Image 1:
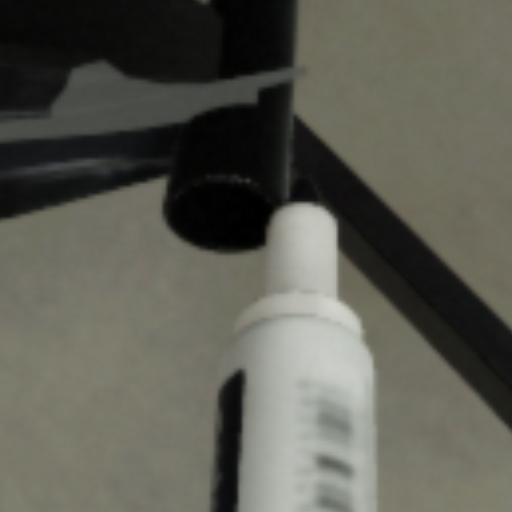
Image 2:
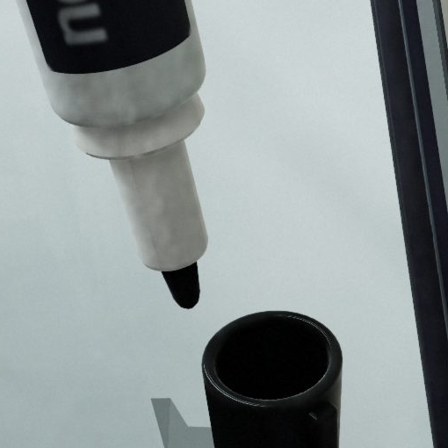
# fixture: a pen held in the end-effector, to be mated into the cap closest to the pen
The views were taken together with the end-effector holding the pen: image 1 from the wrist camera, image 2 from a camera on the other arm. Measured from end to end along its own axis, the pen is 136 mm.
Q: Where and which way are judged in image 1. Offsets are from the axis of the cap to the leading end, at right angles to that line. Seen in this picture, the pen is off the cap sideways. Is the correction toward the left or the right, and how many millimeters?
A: Toward the left, 8 mm

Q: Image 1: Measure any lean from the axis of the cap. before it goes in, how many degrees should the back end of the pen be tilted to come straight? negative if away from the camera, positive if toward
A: -8°

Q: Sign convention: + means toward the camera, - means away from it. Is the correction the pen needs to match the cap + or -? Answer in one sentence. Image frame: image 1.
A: The correction is -.

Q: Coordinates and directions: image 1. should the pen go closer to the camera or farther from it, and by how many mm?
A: farther from the camera, 8 mm
